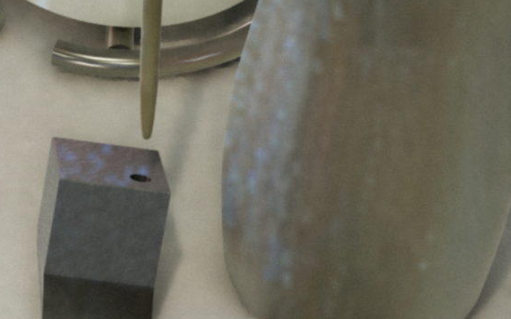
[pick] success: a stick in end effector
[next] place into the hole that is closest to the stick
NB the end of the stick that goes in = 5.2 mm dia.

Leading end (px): [146, 138]
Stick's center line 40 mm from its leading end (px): [151, 23]
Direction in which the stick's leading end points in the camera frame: [-0.04, 0.80, 0.59]
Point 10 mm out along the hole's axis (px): [146, 145]
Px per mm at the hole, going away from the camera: 1.1
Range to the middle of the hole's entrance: 73.1 cm
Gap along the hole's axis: 12.4 mm
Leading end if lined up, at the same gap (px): [147, 138]
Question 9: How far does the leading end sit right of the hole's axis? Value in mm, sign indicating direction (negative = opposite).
-0.3
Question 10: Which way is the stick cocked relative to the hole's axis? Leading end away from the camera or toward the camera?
Away
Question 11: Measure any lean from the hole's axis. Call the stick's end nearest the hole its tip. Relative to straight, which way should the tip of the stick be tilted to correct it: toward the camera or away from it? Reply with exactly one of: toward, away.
toward
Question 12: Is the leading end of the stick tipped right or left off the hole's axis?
Right
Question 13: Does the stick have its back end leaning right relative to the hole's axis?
No
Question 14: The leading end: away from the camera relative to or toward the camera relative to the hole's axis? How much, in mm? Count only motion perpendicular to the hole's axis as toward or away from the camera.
Toward, 0.3 mm
